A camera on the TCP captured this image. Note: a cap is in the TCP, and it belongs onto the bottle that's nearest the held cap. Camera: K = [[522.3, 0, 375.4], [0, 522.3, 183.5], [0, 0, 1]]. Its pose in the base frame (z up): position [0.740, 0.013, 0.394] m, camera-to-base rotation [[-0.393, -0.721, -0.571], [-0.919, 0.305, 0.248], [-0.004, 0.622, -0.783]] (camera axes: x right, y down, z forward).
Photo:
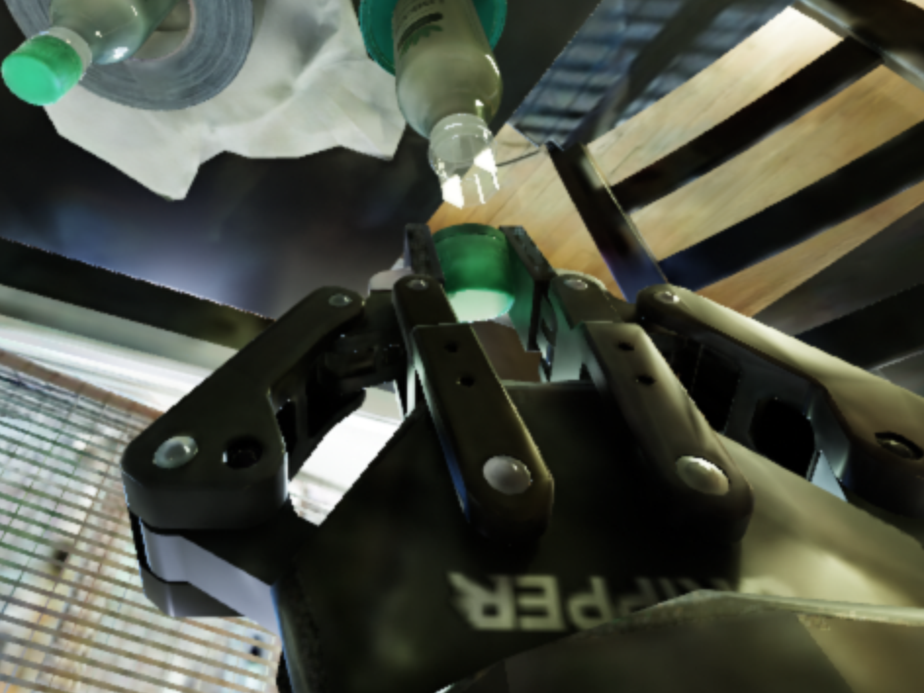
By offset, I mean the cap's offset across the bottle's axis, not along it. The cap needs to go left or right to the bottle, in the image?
Right
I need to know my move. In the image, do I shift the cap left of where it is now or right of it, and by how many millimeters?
Right of it, 5.2 mm
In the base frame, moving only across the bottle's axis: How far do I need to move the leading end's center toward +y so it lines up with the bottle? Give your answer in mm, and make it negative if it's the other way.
-5.5
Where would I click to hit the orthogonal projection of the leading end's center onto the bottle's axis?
(480, 236)
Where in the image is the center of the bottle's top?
(469, 185)
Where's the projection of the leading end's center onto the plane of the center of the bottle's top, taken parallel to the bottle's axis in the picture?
(455, 193)
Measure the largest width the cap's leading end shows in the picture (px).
82
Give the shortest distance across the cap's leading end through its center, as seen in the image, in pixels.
40
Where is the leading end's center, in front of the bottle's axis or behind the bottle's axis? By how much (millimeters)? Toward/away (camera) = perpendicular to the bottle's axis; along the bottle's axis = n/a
2.2 mm behind
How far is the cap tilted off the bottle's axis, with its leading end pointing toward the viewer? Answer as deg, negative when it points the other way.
+15
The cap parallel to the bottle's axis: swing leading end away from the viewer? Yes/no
yes
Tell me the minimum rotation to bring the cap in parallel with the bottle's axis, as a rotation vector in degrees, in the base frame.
[6, 14, 0]
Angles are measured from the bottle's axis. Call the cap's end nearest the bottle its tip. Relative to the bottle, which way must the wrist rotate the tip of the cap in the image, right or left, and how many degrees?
Left, 3 degrees
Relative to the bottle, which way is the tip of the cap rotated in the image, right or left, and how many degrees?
Right, 3 degrees
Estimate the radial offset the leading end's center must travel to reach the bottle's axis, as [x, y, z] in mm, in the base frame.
[1.4, -5.5, 0.0]
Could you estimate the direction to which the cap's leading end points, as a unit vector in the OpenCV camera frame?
[0.00, -0.80, 0.60]
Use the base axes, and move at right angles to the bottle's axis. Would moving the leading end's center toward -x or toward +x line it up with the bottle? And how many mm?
1.4 mm +x
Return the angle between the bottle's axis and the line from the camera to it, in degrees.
40
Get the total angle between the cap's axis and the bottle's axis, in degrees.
15
